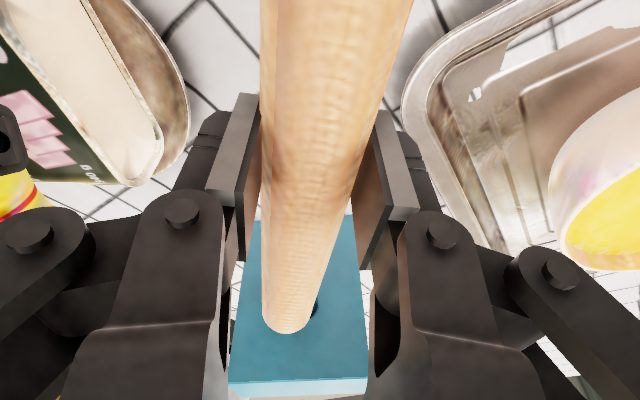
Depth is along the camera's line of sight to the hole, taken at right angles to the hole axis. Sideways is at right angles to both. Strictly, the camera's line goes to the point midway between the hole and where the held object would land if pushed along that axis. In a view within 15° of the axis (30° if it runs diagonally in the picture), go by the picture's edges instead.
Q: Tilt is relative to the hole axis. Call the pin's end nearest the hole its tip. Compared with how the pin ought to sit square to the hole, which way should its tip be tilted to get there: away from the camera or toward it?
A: Toward it
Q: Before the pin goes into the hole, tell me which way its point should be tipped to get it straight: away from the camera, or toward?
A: Toward
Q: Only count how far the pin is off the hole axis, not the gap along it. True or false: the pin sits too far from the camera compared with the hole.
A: False
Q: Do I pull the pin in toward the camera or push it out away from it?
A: Push it out away from the camera, 14 mm.
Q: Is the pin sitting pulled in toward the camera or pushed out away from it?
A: Pulled in toward the camera, 14 mm.
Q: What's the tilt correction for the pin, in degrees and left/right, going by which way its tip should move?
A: 11.1° right
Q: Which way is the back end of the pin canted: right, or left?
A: It's canted right.
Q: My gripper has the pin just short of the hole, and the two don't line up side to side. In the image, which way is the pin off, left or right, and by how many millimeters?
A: Left, 7 mm
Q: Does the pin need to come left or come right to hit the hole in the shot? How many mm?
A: Right, 7 mm
